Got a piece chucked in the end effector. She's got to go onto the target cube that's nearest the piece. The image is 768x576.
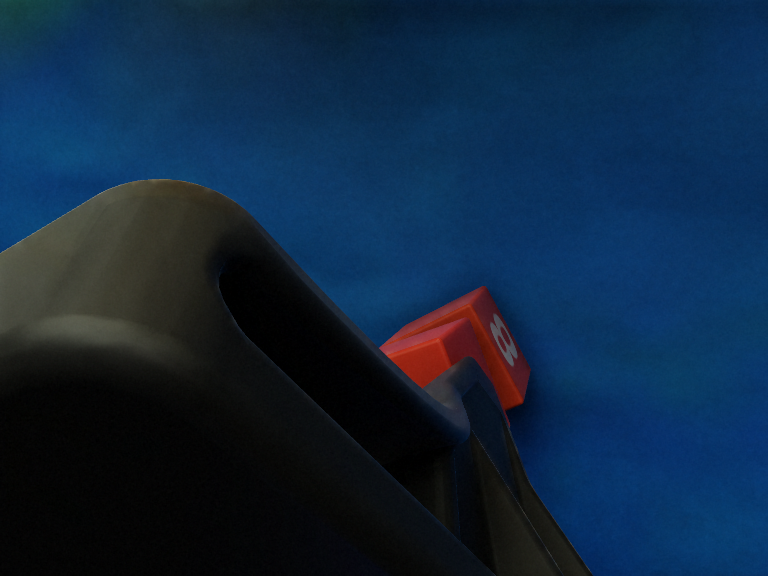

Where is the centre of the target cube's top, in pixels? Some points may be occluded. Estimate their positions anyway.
(447, 376)
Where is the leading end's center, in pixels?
(437, 387)
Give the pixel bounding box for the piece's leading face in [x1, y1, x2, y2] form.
[367, 315, 512, 455]
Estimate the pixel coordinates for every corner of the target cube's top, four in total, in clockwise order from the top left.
(374, 350), (470, 302), (525, 404), (426, 446)
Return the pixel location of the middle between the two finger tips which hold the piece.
(409, 393)
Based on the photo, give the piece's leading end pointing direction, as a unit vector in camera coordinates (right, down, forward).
[0.34, -0.10, 0.94]
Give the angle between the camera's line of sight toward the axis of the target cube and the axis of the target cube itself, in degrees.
21.3
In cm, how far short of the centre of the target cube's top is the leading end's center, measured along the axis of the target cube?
0.46 cm
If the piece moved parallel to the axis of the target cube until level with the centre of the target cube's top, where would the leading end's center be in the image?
(440, 382)
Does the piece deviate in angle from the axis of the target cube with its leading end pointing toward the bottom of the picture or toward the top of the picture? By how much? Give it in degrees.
3.6 deg down
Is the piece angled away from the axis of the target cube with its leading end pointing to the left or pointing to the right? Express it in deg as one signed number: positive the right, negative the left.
2.6
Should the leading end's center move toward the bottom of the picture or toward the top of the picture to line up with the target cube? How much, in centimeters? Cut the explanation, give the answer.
0.18 cm up
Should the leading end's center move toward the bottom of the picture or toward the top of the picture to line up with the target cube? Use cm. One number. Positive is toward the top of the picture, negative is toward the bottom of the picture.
0.18
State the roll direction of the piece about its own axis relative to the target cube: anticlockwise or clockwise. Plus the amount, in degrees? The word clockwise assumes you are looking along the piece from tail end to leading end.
6.5 deg clockwise
